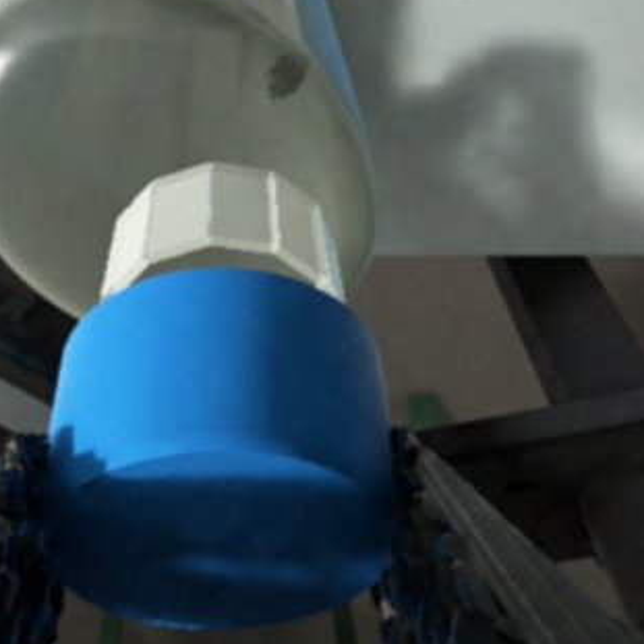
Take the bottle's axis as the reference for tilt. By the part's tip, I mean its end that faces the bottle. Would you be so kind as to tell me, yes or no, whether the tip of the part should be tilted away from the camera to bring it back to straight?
Yes

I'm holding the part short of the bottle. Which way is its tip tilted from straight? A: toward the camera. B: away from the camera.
A
